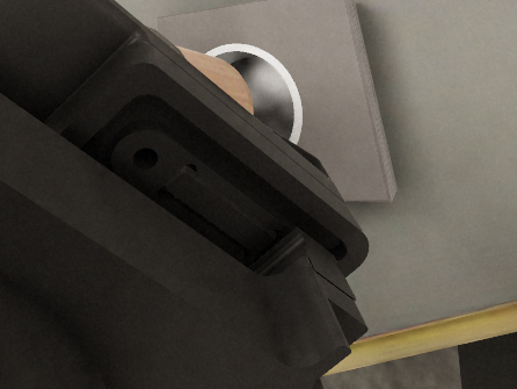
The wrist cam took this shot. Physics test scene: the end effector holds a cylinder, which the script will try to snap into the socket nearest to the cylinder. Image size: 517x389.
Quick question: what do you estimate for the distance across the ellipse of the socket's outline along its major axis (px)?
120
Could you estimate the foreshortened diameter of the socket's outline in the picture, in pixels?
106
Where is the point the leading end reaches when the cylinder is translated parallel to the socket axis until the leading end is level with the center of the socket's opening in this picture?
[205, 108]
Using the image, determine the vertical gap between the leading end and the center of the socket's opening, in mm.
2
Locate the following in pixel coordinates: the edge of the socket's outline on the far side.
[186, 107]
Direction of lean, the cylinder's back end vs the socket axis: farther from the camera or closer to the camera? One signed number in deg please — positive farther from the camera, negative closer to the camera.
+1
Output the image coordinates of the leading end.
[203, 108]
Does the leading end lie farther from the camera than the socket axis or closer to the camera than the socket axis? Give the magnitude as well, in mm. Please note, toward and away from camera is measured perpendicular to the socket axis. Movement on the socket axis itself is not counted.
14 mm farther
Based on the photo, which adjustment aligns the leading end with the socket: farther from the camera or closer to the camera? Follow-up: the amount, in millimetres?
14 mm closer
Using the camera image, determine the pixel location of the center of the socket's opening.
[237, 108]
